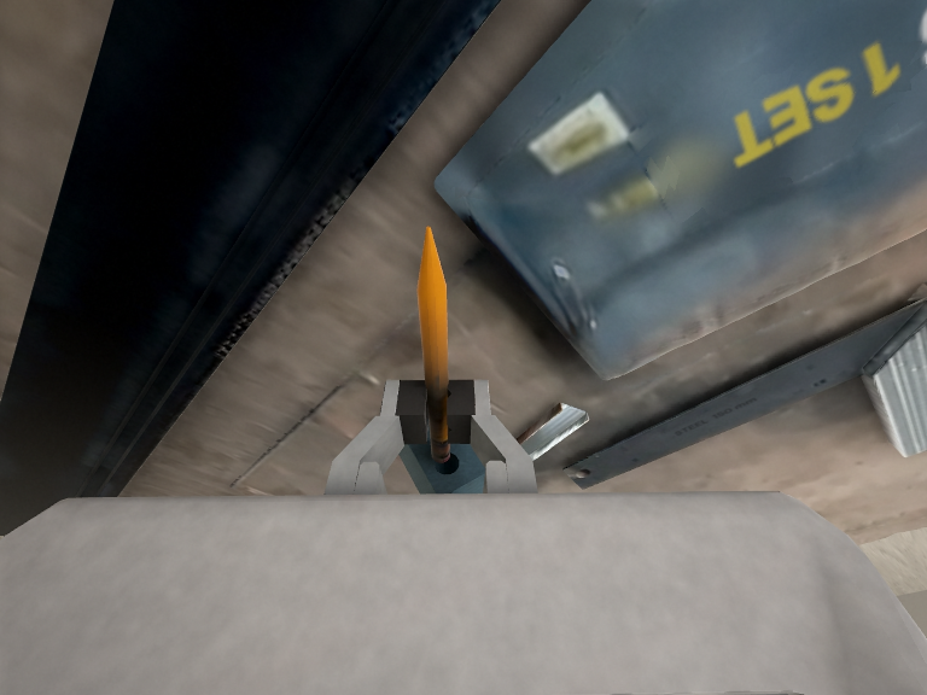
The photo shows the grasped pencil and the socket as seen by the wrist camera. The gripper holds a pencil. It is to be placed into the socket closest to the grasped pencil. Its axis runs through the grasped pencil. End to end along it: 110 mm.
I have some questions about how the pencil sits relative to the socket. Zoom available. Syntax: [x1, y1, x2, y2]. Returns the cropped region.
[380, 380, 510, 510]
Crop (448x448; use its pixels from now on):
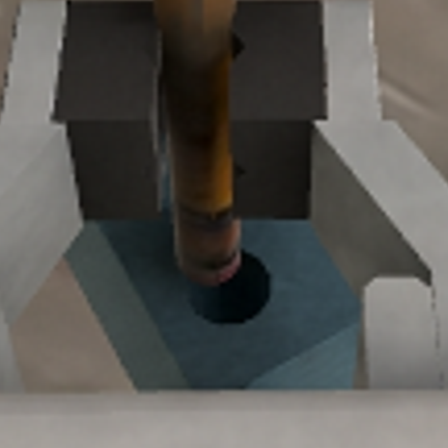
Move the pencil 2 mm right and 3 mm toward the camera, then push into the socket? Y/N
No. Swing the pencil's back end 4 deg away from the camera, pivoting on its leading end. Then make that move, and guide it straight in.
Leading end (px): [209, 263]
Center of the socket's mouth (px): [228, 286]
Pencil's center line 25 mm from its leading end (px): [203, 154]
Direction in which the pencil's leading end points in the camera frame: [-0.01, 0.71, 0.70]
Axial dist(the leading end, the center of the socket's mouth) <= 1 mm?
Yes
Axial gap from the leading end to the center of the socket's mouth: 1 mm
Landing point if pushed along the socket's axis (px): [209, 265]
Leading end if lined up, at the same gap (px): [228, 284]
